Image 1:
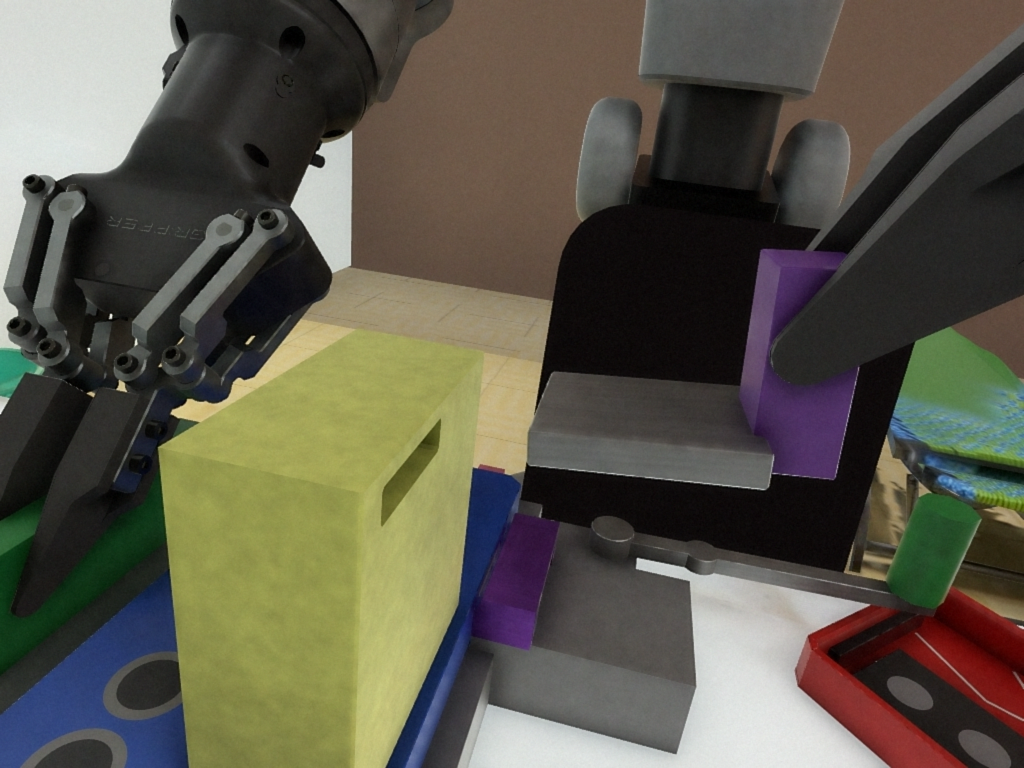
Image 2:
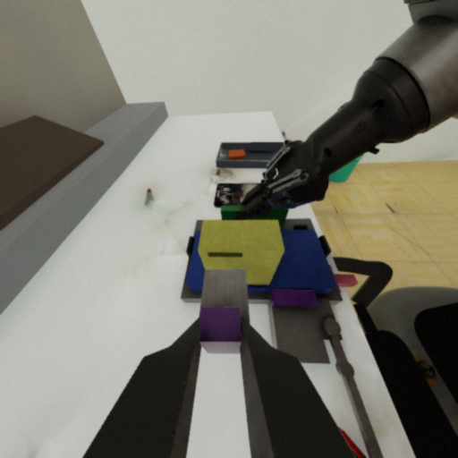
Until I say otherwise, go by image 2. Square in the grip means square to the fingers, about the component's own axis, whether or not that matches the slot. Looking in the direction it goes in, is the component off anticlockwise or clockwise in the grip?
anticlockwise
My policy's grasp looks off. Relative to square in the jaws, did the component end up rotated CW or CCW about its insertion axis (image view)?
CCW
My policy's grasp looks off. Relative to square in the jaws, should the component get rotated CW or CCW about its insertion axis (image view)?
CW
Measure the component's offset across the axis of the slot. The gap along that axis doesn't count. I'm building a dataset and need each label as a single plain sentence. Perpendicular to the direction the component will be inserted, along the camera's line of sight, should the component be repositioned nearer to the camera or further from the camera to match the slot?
It should be repositioned further from the camera.
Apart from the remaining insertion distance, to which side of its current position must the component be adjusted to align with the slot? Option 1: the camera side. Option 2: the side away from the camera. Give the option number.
2
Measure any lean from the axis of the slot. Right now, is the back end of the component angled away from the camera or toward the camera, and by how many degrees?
Toward the camera, 6 degrees
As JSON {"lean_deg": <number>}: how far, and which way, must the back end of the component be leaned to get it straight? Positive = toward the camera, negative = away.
{"lean_deg": -6}
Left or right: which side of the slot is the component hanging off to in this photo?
right
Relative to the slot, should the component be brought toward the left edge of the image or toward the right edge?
It should be brought toward the left edge.
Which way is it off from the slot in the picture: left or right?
Right
